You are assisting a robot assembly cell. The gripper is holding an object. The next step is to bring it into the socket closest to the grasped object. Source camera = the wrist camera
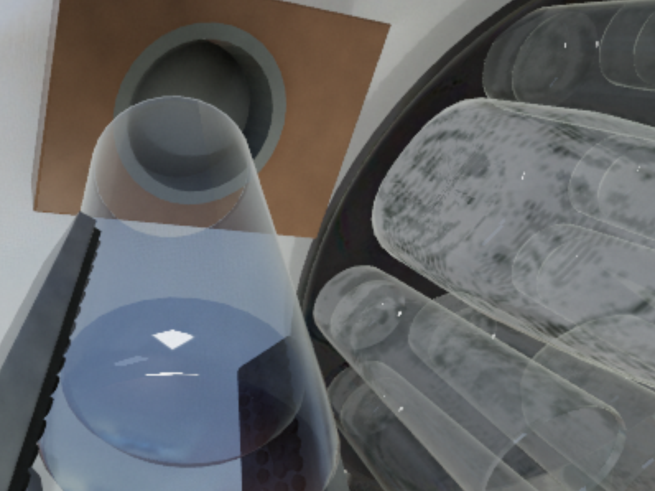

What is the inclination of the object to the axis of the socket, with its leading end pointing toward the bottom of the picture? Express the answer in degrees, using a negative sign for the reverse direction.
-8

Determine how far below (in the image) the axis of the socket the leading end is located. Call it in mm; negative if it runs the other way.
18.0

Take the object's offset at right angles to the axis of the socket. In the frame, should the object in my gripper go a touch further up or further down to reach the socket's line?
up

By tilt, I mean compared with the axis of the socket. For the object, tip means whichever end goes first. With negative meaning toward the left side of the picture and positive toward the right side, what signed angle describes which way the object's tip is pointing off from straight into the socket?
+16°

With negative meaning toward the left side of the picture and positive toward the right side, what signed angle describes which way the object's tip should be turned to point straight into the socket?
-16°
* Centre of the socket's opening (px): (201, 119)
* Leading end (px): (169, 172)
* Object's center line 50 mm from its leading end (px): (172, 241)
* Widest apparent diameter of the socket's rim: 157 px
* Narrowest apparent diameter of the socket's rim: 139 px
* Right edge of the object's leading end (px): (249, 178)
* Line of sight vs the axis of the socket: 24°
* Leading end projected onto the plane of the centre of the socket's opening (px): (159, 162)
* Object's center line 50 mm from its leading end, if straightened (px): (219, 220)
